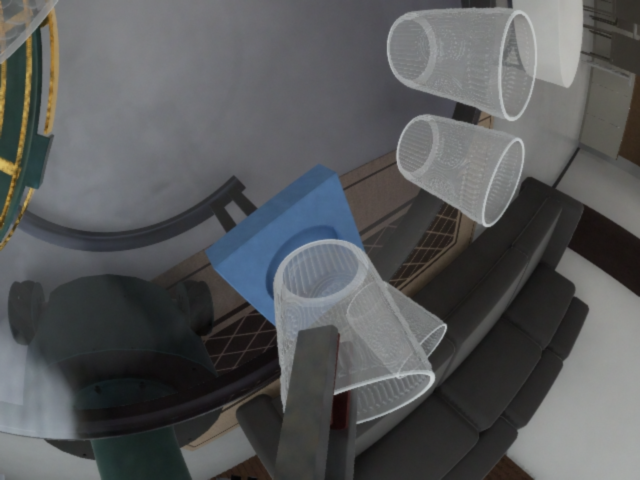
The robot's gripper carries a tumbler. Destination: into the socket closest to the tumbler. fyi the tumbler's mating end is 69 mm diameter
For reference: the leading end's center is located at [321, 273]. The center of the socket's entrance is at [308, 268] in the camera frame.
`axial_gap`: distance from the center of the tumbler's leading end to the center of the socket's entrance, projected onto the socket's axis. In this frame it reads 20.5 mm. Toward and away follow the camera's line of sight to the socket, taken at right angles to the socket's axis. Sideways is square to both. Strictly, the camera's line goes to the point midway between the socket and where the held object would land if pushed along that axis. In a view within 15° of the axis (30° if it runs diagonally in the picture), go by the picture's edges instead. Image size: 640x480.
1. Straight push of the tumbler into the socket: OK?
Not yet. Tilt the tumbler's back end 21° toward the top of the picture and 8° further from the camera, pivoting on its leading end. Move the tumbler 4 mm toward the bottom of the picture and 11 mm further from the camera. Then slide it straight in.
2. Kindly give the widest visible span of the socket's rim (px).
96 px
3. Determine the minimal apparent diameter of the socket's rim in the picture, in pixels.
62 px
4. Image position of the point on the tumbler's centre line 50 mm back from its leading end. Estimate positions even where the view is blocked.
[340, 333]
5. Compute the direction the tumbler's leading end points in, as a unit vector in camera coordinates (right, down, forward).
[-0.22, -0.63, 0.74]
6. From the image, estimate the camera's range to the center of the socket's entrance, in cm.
22.2 cm
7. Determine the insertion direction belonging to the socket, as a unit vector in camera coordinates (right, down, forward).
[-0.57, -0.48, 0.67]
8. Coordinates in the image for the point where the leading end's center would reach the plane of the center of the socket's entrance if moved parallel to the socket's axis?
[305, 258]
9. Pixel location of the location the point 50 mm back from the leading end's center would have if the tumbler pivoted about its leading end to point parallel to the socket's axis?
[369, 319]
